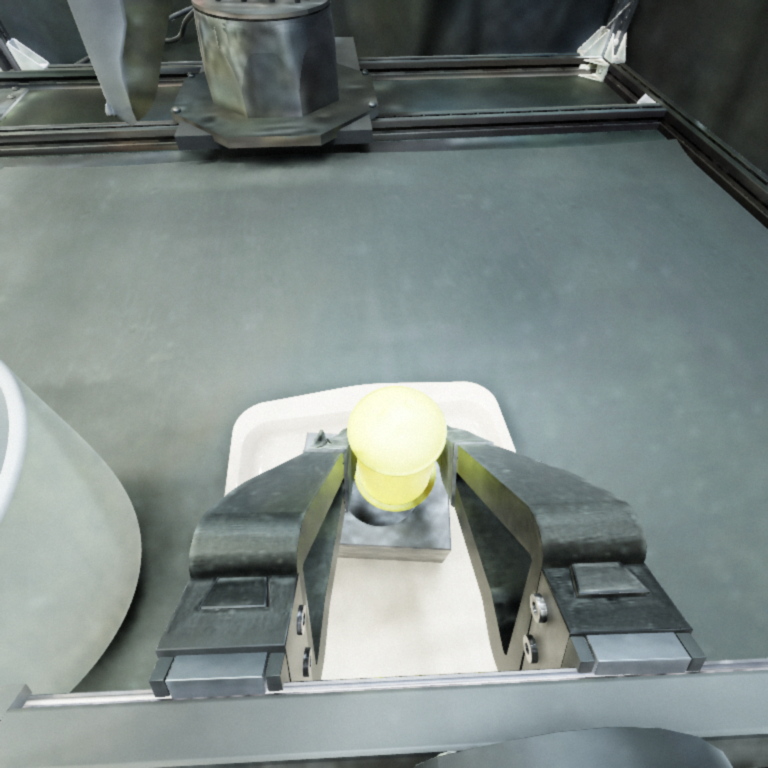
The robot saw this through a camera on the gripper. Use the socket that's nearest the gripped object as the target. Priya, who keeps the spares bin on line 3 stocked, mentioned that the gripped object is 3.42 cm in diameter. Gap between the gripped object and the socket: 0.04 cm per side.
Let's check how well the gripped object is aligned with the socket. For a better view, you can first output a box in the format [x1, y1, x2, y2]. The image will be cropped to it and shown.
[290, 390, 490, 590]
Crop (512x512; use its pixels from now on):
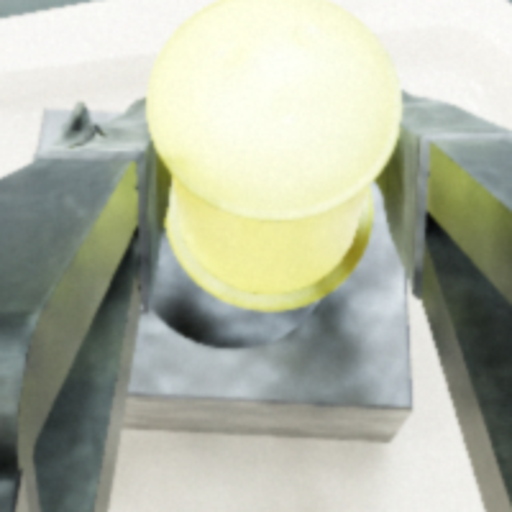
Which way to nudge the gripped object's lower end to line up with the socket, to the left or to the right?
Left
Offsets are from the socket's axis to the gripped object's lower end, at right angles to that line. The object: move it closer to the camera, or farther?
Closer
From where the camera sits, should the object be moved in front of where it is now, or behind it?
in front
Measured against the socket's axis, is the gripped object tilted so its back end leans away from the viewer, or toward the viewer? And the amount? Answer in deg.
2 degrees toward
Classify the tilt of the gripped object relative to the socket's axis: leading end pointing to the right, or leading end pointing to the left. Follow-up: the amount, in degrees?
1 degree right
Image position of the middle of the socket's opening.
[232, 246]
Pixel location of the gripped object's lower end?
[268, 206]
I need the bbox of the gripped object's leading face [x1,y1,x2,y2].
[164, 111, 372, 312]
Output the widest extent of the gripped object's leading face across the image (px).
208
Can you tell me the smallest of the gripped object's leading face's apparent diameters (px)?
199
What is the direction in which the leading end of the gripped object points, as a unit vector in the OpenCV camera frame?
[0.00, 0.53, 0.85]
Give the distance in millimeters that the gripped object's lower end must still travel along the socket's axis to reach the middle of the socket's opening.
14.2 mm
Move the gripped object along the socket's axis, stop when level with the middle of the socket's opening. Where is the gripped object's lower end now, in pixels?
[265, 237]
